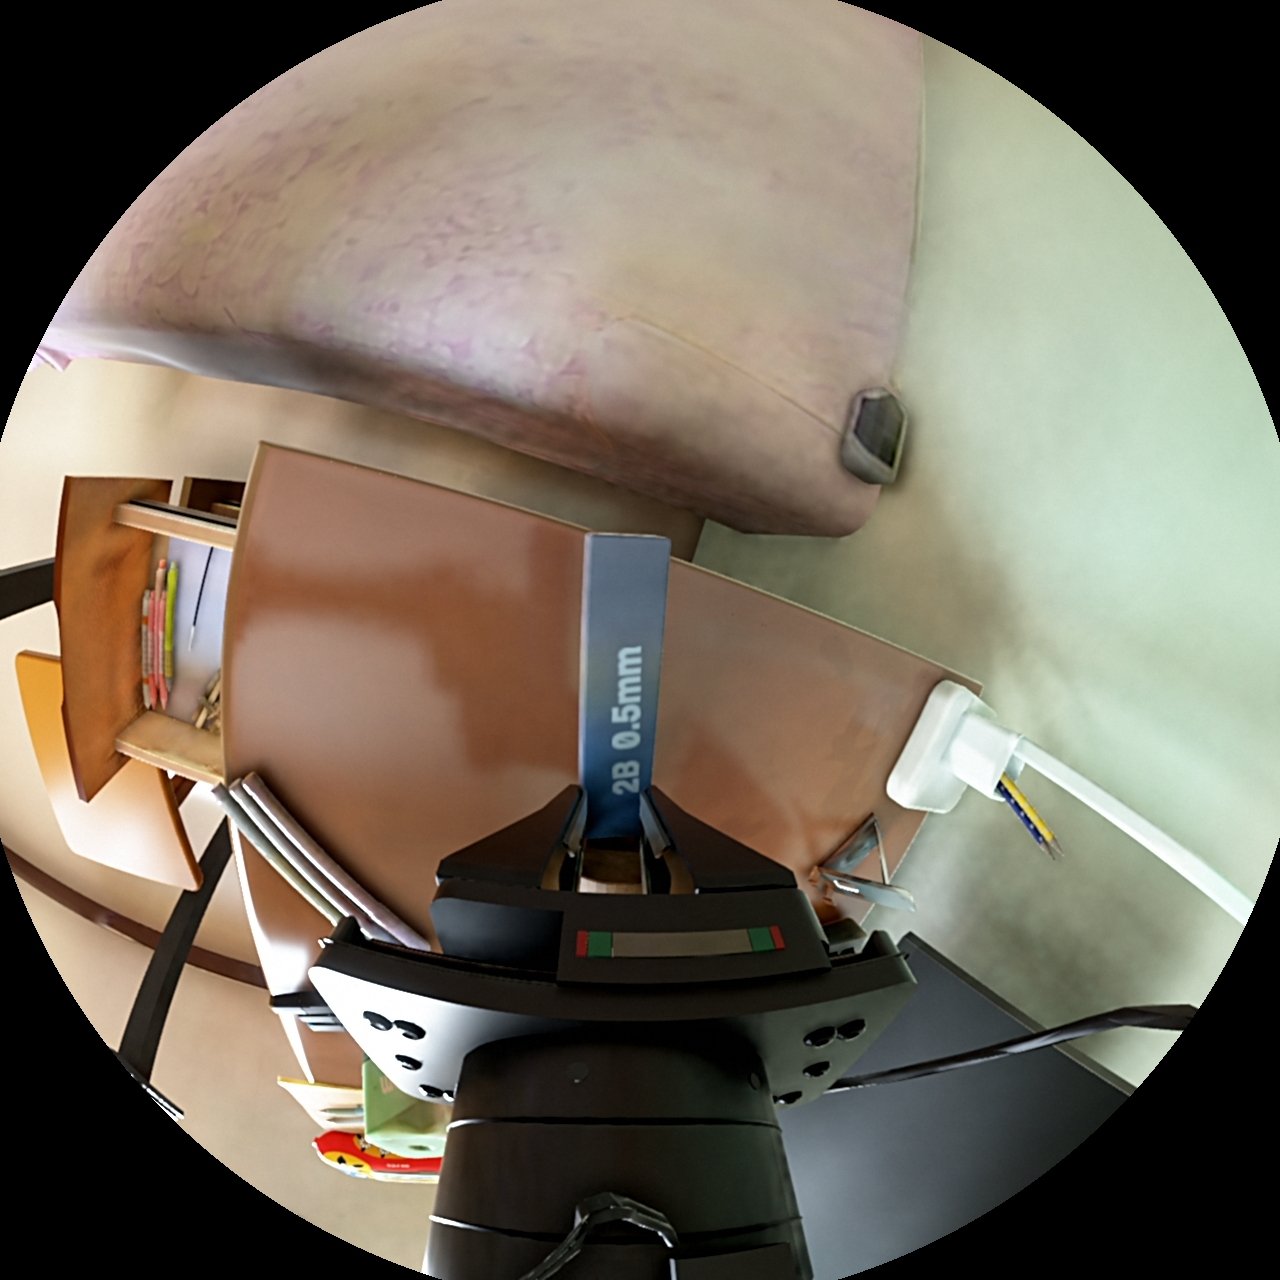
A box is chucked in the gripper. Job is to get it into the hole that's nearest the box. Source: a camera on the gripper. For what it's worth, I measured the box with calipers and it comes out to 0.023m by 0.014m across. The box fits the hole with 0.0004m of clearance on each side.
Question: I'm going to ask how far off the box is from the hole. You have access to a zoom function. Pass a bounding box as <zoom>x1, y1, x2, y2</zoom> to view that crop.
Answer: <zoom>450, 560, 800, 910</zoom>
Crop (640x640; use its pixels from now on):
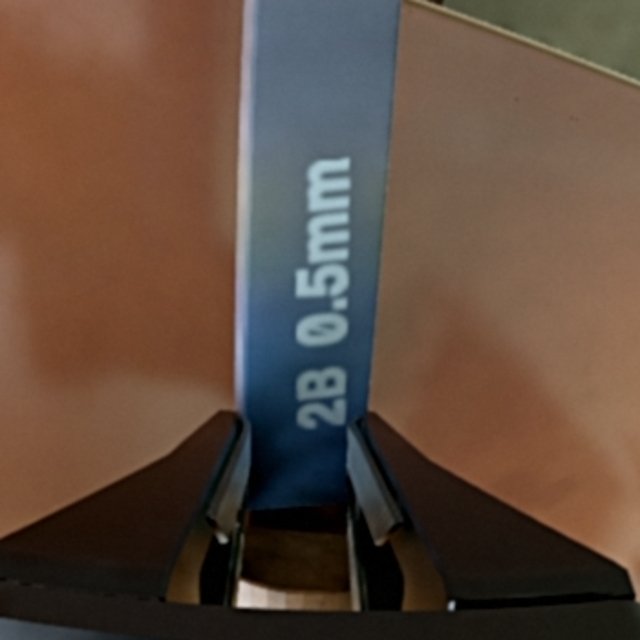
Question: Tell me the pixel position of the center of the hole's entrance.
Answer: (304, 508)
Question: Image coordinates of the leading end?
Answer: (296, 486)
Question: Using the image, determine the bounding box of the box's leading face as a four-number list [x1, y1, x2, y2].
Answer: [234, 461, 360, 512]
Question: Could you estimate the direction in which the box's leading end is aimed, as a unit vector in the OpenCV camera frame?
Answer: [-0.06, 0.96, 0.27]
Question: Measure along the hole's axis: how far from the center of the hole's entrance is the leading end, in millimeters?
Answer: 5.0 mm
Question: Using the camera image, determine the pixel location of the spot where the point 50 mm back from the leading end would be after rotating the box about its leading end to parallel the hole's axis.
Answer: (310, 257)
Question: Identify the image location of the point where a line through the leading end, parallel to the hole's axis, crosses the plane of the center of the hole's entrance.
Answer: (294, 505)
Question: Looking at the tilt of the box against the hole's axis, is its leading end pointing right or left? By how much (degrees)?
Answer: right, 0.8°
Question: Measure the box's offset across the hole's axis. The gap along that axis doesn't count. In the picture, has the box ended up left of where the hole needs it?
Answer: Yes
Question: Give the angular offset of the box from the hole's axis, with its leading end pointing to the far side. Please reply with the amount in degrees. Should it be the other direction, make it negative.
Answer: 0.9
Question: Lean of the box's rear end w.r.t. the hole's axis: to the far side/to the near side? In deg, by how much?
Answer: near side, 0.9°
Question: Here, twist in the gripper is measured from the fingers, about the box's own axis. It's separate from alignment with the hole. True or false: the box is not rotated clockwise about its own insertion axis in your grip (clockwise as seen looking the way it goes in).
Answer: True
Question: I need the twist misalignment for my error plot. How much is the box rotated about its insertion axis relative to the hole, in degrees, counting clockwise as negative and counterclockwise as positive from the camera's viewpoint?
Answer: 14.6°
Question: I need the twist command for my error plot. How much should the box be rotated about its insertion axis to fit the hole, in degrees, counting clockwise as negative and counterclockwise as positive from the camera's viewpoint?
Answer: -14.6°
